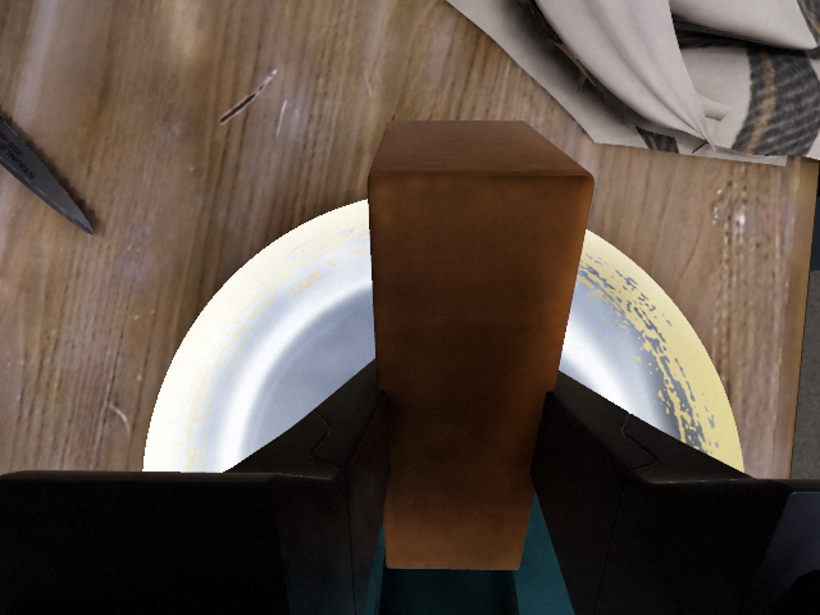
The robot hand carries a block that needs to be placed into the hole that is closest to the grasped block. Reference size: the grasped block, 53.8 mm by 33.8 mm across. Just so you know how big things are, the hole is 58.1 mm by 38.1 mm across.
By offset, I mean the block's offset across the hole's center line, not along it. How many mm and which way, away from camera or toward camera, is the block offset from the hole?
5.3 mm away from the camera.
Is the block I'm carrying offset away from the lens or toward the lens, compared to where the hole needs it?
It's offset away from the lens.
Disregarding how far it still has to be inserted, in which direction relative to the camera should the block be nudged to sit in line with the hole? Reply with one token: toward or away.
toward
